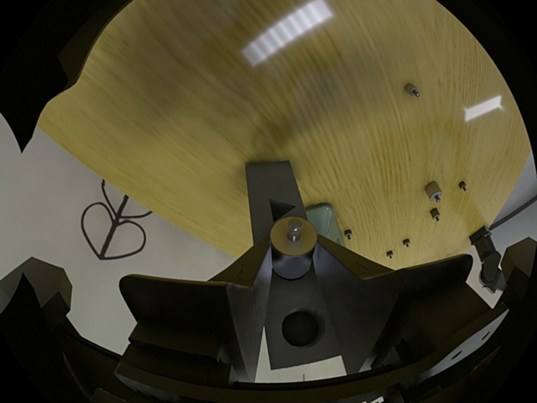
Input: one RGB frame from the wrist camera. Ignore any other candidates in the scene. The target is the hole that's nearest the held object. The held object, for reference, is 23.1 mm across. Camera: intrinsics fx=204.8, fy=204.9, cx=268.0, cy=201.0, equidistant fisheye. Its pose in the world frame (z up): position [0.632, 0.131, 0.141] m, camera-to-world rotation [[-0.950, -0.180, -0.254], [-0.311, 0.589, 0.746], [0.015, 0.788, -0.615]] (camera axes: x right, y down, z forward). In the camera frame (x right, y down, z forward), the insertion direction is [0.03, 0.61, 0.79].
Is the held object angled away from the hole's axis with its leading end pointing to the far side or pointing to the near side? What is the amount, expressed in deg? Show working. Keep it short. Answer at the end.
Leading end at (290, 260)
30 mm back along its center line: (294, 231)
If it were straight, that would be at (294, 236)
The difference has a component of 5.4 px to the far side
At about 1.89 px/mm, that's 5.4 / 1.89 = 2.9 mm
Its back end leans asin(2.9 / 30) = 6° that way, so its leading end points to the near side
Answer: Near side, 6 deg
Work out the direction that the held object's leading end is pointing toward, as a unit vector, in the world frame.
[-0.34, 0.93, 0.10]
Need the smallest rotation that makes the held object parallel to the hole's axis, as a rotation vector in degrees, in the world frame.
[-5, -2, 0]
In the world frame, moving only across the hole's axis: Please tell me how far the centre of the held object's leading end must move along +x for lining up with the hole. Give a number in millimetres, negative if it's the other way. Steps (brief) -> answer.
Move right ≈ 0.0 mm, along [-0.92, -0.34, 0.22]
Move to the far side ≈ 2.2 mm, along [-0.21, -0.08, -0.98]
x: 0.0 × -0.92 + 2.2 × -0.21 = -0.5 mm
Answer: -0.5
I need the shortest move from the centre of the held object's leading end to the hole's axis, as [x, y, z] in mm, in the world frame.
[-0.5, -0.2, -2.2]
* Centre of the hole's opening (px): (290, 261)
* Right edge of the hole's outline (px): (310, 264)
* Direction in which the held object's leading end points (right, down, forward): [0.04, 0.69, 0.72]
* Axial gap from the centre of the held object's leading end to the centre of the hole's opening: 7.6 mm
